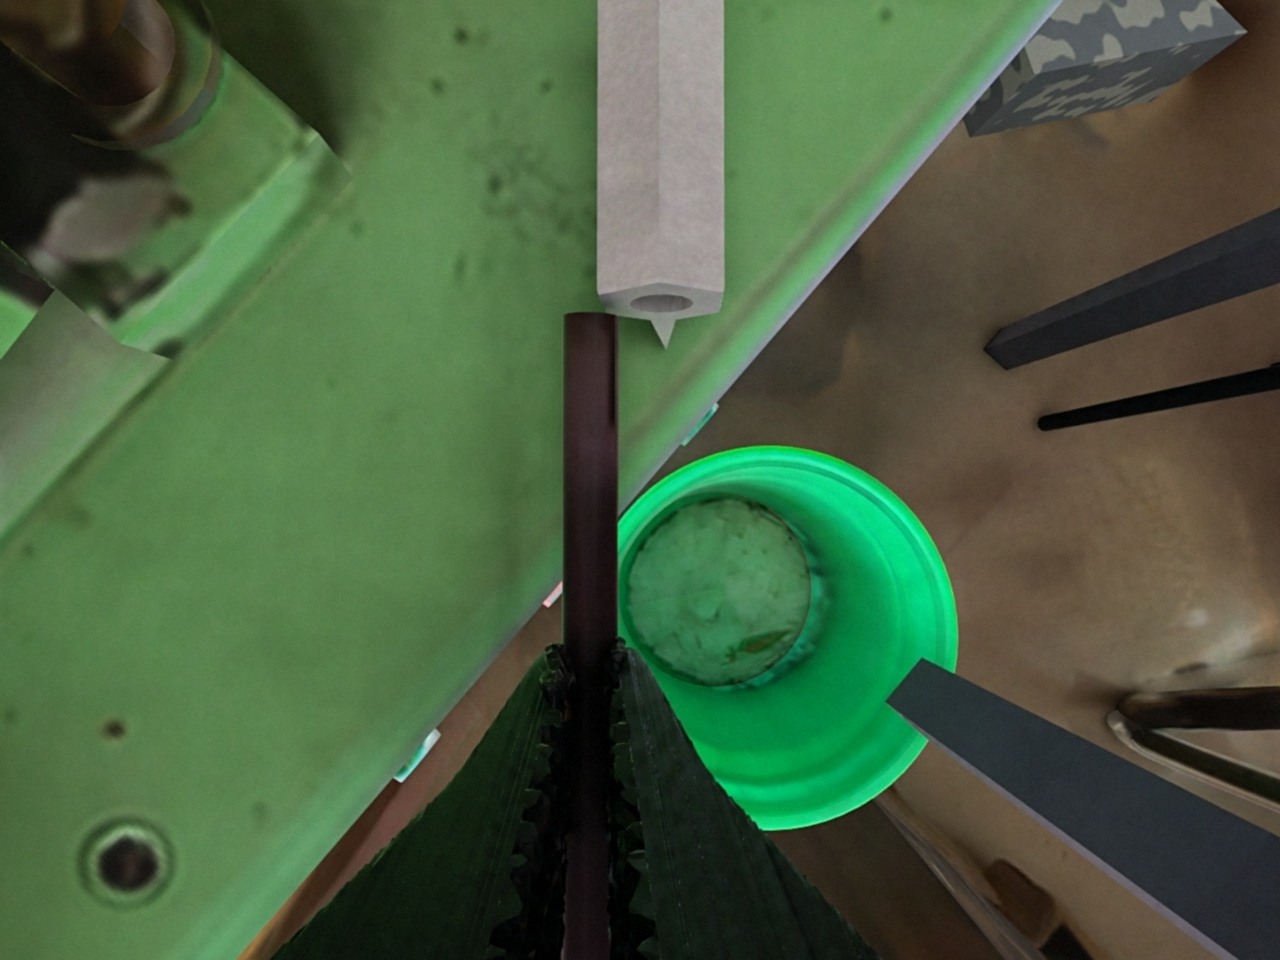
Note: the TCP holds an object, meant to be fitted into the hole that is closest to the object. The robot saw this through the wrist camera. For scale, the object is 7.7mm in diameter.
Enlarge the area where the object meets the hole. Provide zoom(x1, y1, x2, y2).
zoom(470, 250, 790, 570)
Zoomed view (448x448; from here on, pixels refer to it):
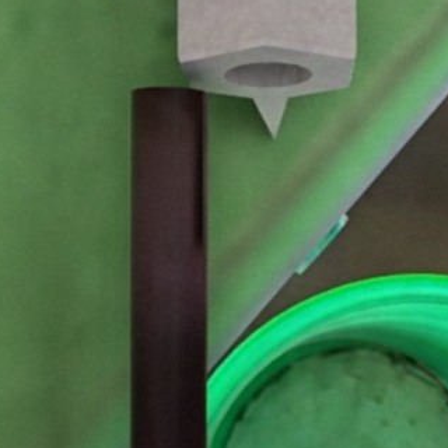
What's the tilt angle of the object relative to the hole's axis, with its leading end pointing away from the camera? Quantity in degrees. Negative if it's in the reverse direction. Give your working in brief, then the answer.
Leading end at (168, 93)
30 mm back along its center line: (168, 404)
If it were straight, that would be at (168, 407)
The difference has a component of 2.1 px away from the camera
At about 0.88 px/mm, that's 2.1 / 0.88 = 2.4 mm
Its tail end leans asin(2.4 / 30) = 5° that way, so its leading end points toward the camera
Final answer: -5
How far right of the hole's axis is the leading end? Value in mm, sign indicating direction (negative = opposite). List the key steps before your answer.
Leading end at (168, 93), hole at (268, 75)
Gap along the axis ≈ 1.9 mm
Pushed straight in, it lands at (168, 73)
Its miss has a component of 99.3 px left
Scale that way ≈ 10.41 px/mm
Offset = 99.3 / 10.41 = 9.5 mm
Final answer: -9.5
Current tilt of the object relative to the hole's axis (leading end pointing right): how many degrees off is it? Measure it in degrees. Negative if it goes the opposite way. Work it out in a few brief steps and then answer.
Leading end at (168, 93)
30 mm back along its center line: (168, 404)
If it were straight, that would be at (168, 407)
The difference has a component of 1.3 px left
At about 10.4 px/mm, that's 1.3 / 10.4 = 0.1 mm
Its tail end leans asin(0.1 / 30) = 0° that way
Final answer: 0
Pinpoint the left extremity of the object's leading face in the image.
(128, 93)
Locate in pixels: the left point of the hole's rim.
(223, 75)
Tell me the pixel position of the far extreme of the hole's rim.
(265, 87)
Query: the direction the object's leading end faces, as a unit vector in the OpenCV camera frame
[0.01, -1.00, -0.06]
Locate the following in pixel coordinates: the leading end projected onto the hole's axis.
(268, 95)
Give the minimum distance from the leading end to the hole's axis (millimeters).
9.6 mm
